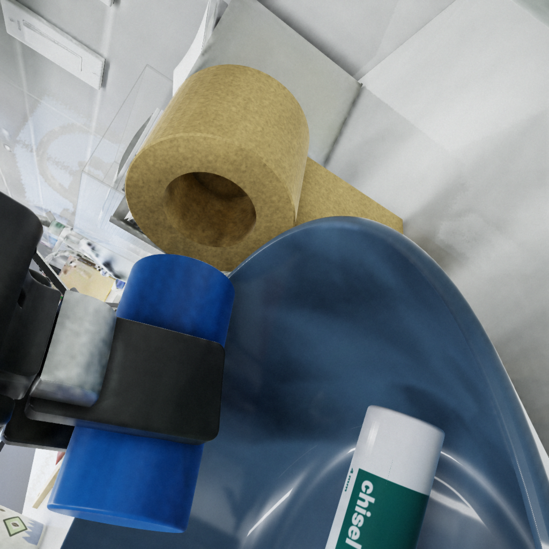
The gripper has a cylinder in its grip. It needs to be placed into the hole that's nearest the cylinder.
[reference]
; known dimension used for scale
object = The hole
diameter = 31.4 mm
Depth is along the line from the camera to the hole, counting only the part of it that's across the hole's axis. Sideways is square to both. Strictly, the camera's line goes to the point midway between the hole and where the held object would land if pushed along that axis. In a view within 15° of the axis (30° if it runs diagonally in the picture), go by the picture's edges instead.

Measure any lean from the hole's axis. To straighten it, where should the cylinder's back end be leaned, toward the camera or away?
It should be leaned toward the camera.

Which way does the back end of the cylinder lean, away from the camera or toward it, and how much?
Away from the camera, 8.9 degrees.

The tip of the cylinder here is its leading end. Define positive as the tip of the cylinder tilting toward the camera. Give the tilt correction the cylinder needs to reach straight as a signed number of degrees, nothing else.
-8.9

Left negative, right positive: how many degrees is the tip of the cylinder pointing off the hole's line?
-4.4°
